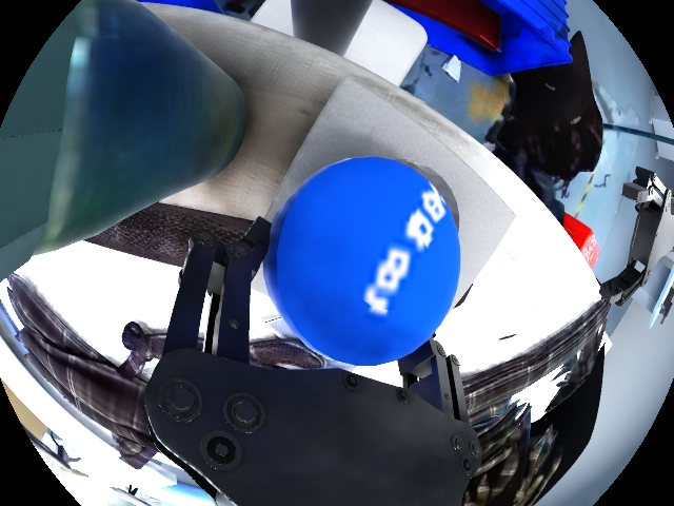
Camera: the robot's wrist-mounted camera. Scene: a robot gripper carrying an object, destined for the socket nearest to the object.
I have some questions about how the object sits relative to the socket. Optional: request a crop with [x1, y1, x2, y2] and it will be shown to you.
[130, 70, 520, 460]
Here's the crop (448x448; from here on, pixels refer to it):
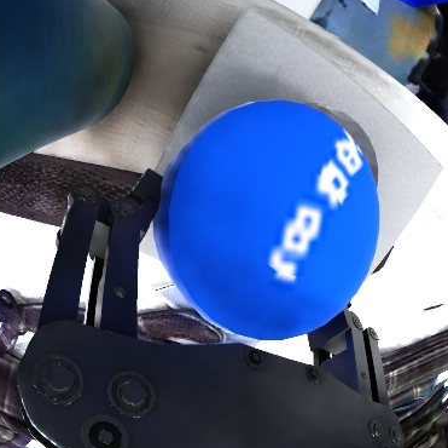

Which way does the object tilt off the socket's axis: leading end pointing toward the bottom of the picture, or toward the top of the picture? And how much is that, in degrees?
22° down

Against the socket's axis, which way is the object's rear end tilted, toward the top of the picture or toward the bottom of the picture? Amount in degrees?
22° up
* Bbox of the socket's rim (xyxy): [218, 103, 378, 263]
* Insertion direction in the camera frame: [-0.13, -0.41, 0.90]

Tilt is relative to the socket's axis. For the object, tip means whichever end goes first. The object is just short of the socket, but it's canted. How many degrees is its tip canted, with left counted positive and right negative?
+14°

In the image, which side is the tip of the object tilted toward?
Left
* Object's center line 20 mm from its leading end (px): [281, 223]
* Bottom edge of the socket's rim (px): [297, 263]
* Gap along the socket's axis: 20.9 mm
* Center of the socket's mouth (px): [305, 190]
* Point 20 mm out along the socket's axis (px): [322, 208]

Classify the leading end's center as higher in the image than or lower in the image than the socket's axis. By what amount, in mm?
3.2 mm lower

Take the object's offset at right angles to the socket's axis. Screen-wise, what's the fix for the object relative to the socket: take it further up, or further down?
Take it further up on the screen.
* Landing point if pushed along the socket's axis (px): [245, 199]
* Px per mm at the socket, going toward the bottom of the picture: 2.1
